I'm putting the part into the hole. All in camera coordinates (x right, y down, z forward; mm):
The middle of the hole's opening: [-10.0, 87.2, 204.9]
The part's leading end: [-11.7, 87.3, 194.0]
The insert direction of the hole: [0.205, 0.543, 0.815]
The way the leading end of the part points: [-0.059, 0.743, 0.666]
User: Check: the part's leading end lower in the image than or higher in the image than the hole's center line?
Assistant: lower
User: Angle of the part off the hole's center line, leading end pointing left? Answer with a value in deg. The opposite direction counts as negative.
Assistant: 15
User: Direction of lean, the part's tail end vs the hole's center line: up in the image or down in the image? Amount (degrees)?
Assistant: up, 14°
